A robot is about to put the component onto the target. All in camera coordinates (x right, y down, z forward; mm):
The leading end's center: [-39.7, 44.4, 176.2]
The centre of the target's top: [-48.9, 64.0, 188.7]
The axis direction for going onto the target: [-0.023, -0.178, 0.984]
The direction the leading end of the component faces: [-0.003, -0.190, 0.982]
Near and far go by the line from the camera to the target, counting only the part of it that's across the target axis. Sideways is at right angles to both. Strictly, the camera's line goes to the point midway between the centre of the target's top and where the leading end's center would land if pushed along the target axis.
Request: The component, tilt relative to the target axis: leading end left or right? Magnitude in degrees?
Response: Right, 1°
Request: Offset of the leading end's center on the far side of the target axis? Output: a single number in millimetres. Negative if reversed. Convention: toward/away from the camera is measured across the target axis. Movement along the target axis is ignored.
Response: -23.3
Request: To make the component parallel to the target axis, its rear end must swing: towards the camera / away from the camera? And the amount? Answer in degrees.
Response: Towards, 1°
